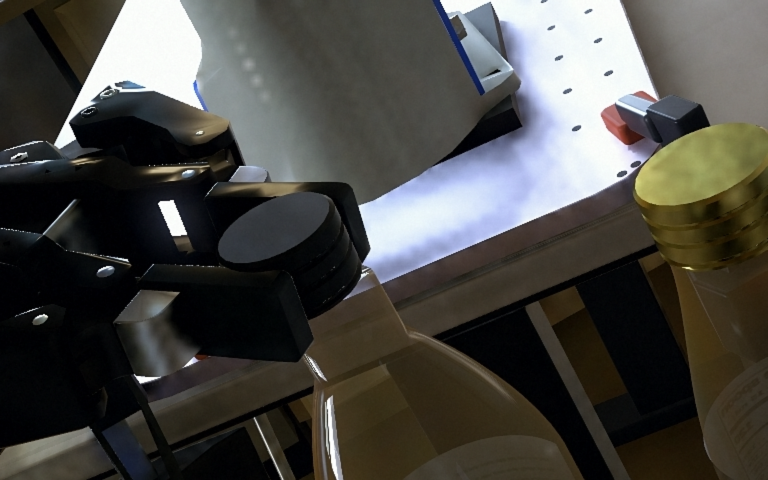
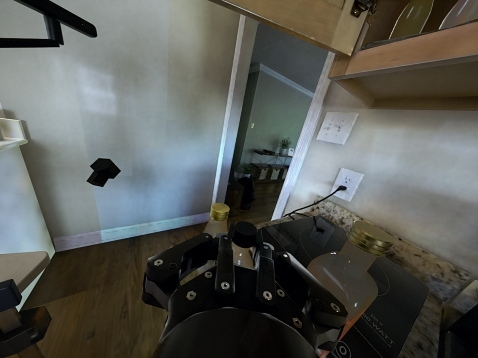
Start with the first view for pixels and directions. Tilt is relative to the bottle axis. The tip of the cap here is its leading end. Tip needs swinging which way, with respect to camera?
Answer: Toward the camera.
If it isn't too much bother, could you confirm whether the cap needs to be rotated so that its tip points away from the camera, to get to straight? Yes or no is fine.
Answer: No
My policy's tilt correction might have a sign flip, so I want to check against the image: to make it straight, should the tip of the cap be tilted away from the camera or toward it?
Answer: The tip should be tilted toward the camera.
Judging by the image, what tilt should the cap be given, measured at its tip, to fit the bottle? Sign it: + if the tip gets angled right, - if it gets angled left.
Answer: 4°
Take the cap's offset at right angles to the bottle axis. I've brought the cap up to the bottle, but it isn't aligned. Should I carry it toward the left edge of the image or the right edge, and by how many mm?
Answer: The right edge, 3.6 mm
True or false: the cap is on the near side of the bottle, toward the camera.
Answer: False
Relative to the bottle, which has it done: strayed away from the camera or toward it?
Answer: away
